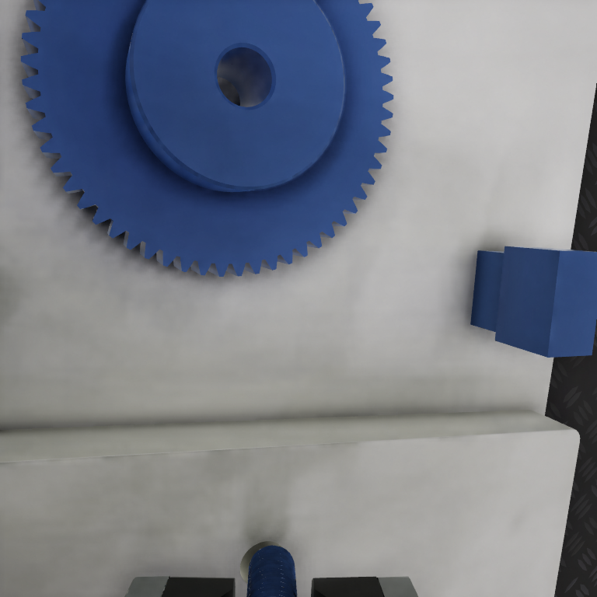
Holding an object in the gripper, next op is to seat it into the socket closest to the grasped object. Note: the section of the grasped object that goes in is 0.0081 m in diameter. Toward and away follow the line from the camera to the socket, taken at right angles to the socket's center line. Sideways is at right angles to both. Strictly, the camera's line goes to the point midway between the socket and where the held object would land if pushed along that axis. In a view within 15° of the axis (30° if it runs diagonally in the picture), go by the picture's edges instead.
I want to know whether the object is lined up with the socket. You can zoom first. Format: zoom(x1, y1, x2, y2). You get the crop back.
zoom(220, 467, 350, 597)
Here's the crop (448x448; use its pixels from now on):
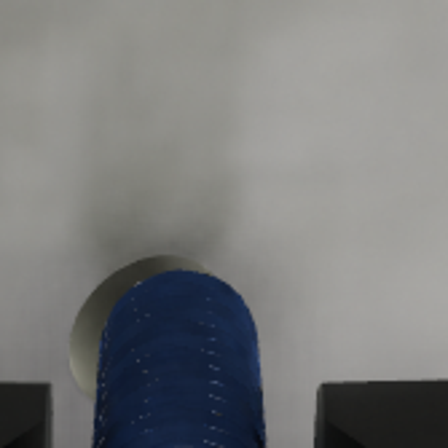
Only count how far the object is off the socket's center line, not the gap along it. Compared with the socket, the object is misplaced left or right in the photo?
Right
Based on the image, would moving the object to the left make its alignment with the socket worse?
No
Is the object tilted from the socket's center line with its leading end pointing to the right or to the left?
Right
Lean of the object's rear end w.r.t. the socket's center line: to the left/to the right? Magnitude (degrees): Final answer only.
13° left
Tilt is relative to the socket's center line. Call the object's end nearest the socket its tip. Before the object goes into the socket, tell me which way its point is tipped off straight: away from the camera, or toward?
Away
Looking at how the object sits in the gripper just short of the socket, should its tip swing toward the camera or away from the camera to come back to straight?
Its tip should swing 14° toward the camera.
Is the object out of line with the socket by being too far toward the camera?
Yes
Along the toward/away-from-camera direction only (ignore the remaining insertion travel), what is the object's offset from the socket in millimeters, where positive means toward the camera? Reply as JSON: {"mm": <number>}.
{"mm": 2.3}
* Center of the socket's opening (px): (150, 335)
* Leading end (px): (179, 341)
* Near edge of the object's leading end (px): (148, 270)
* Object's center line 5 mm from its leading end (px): (179, 394)
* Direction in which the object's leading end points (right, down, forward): [-0.05, -0.03, 1.00]
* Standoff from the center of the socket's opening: 4.6 mm
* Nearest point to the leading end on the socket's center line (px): (176, 387)
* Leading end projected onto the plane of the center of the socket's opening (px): (153, 290)
